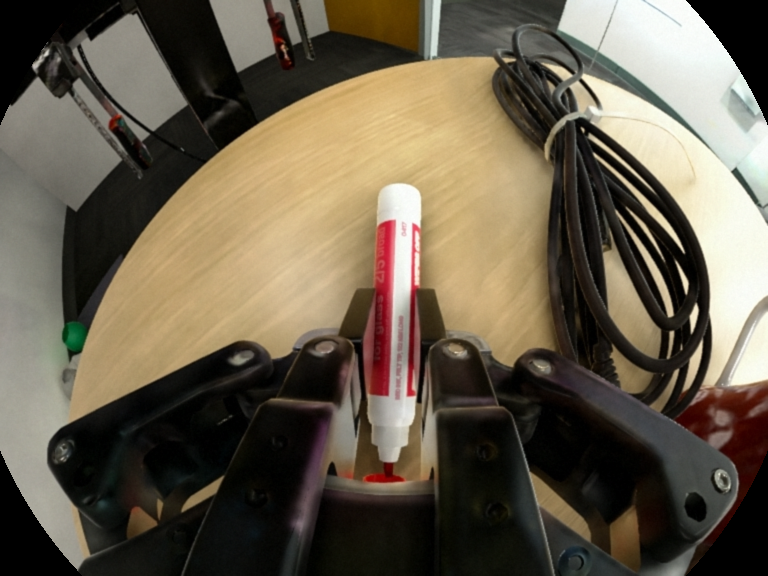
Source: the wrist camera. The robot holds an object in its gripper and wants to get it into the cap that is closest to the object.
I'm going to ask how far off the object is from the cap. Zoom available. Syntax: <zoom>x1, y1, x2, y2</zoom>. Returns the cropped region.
<zoom>330, 390, 450, 510</zoom>
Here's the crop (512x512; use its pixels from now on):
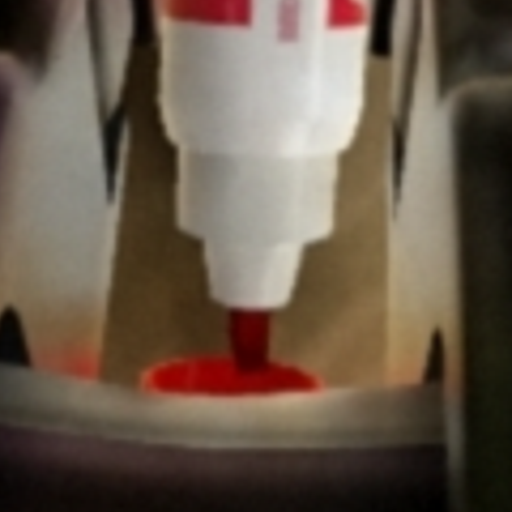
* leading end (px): [248, 368]
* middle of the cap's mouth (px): [233, 383]
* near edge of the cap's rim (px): [231, 409]
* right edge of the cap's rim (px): [316, 385]
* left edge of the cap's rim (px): [149, 379]
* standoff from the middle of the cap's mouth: 1.4 mm
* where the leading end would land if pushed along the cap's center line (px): [248, 383]
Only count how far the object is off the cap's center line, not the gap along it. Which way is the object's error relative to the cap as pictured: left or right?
Right
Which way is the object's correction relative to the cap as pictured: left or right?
Left
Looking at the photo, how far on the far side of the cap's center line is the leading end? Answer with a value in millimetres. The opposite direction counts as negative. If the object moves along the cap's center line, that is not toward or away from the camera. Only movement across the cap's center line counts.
0.4
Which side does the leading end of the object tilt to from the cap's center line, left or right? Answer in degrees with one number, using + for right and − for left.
-1
